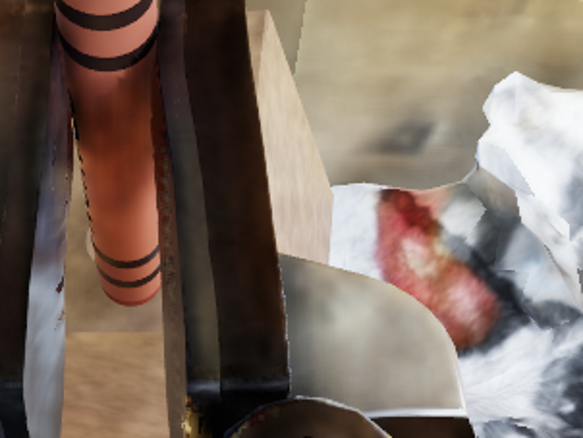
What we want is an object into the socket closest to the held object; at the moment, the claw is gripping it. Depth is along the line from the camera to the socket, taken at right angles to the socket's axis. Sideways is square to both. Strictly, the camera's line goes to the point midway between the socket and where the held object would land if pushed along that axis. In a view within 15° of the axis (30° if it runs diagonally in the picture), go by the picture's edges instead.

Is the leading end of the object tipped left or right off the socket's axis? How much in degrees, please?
8.8 degrees left

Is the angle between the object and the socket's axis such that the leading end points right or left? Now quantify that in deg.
8.8 degrees left

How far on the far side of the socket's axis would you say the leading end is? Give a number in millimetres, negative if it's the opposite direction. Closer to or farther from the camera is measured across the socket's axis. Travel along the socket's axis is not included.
-9

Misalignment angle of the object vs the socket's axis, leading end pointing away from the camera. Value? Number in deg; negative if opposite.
15.9

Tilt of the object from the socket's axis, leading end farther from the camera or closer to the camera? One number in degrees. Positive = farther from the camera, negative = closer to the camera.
15.9

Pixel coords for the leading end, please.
[131, 278]

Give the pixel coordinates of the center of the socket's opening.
[121, 235]

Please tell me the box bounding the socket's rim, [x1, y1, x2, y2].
[86, 203, 157, 267]

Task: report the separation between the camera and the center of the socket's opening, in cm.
17.3 cm

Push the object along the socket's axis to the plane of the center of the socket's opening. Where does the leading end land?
[139, 291]

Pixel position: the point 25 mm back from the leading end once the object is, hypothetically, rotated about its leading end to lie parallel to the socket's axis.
[61, 167]
